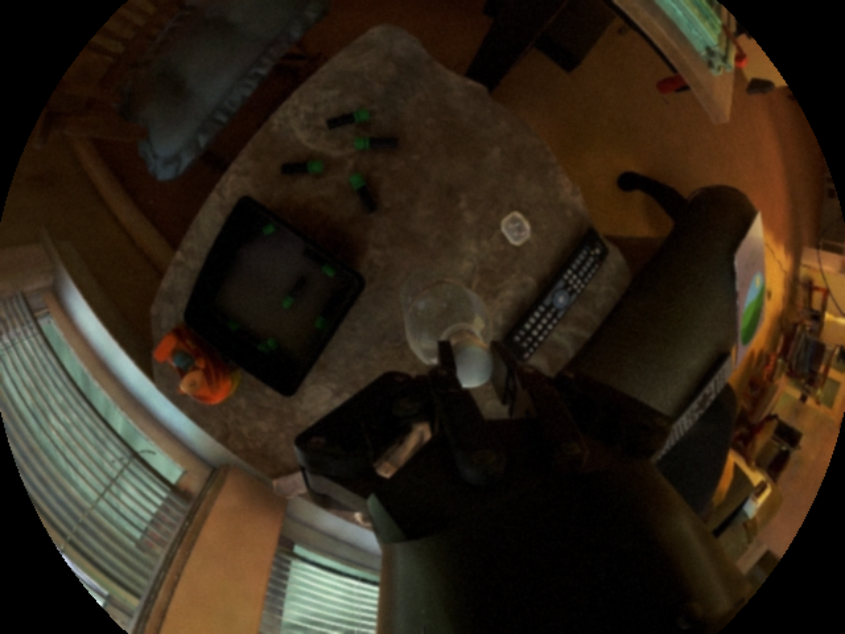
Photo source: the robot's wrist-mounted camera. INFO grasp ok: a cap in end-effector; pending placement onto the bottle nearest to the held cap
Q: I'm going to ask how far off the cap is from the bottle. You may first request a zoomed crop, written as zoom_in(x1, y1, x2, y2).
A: zoom_in(410, 280, 550, 420)
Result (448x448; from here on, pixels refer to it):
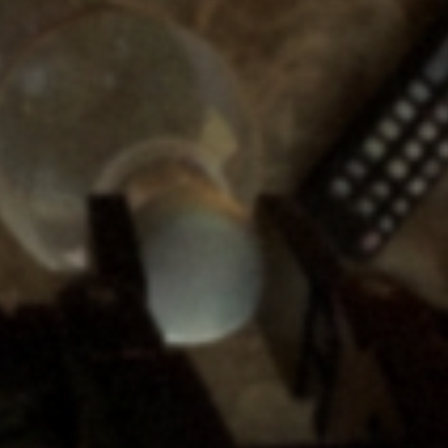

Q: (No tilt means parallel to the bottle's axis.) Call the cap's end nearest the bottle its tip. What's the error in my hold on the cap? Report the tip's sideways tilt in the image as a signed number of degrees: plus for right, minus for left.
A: 6°

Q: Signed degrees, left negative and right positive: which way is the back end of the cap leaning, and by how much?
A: -6°

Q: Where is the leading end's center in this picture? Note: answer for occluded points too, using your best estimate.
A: (186,256)

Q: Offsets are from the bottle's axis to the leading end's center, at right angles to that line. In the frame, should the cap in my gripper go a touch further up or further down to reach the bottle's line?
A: up

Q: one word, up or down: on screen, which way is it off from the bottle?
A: down

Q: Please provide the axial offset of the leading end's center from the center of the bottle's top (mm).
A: 3

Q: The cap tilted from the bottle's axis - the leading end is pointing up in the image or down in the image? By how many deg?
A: 2° down

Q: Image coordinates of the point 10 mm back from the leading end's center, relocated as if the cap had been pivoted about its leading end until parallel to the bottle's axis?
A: (201,278)

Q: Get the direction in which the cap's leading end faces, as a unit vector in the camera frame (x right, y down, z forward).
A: [-0.01, -0.22, 0.98]

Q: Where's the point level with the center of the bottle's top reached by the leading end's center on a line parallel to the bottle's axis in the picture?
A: (182,250)

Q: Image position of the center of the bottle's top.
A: (179,233)

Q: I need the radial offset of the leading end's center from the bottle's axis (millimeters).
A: 4
